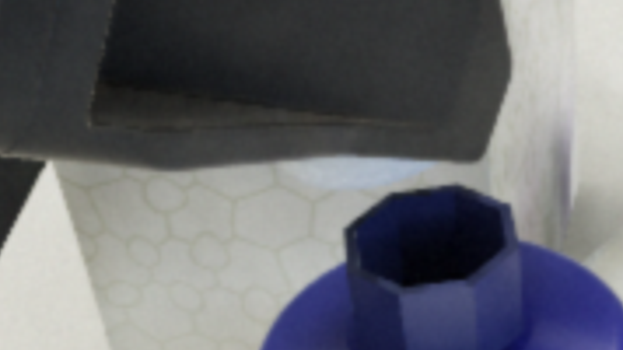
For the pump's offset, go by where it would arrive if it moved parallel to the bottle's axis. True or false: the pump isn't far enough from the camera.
False
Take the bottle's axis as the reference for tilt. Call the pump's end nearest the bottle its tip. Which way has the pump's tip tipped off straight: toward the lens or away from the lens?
Away from the lens, by 4°.
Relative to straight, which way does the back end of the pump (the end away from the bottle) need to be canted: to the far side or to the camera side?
Far side
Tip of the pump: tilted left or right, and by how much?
Right by 9°
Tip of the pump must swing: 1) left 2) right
1
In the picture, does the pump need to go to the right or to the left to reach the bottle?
It needs to go to the right.
